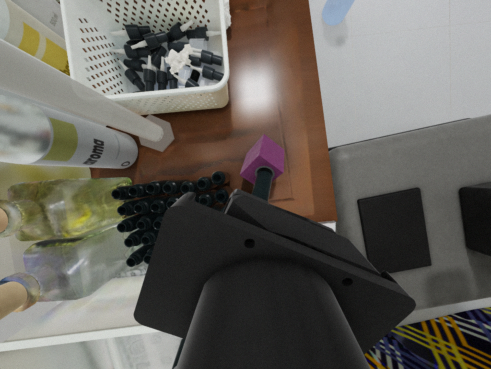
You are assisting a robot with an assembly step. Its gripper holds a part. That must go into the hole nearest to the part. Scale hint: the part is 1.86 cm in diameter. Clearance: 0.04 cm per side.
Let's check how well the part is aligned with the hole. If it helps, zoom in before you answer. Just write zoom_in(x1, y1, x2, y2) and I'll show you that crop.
zoom_in(210, 120, 310, 220)
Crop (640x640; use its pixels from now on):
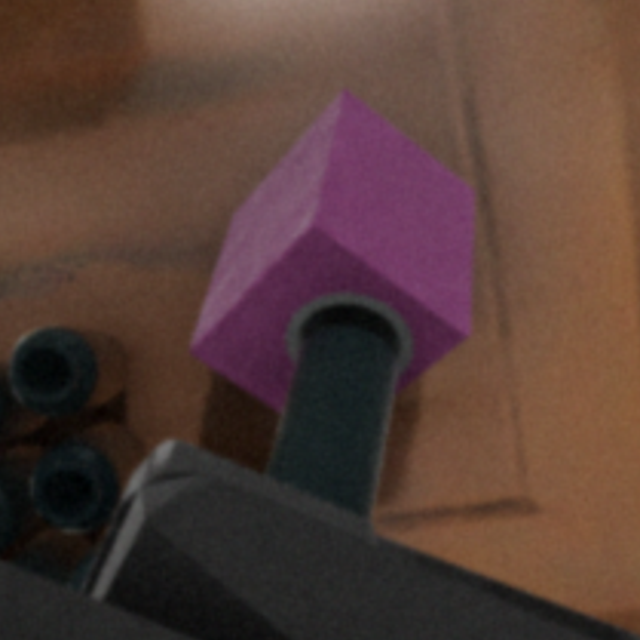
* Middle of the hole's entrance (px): x=348, y=345
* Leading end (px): x=348, y=360
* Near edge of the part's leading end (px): x=354, y=323
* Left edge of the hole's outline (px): x=297, y=337
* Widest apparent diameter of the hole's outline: 104 px
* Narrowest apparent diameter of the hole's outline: 79 px
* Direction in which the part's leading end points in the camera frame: [0.23, -0.72, 0.66]
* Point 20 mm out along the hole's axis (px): x=336, y=417
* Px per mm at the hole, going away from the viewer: 4.1
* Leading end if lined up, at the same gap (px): x=345, y=362
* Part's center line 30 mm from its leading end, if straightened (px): x=329, y=478
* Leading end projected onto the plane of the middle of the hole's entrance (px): x=351, y=342
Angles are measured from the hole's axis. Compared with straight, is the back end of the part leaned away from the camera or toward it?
Away from the camera
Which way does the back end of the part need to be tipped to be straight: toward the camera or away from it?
The back end needs to be tipped toward the camera.
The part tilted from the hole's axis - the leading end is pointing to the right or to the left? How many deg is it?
Right, 2 deg
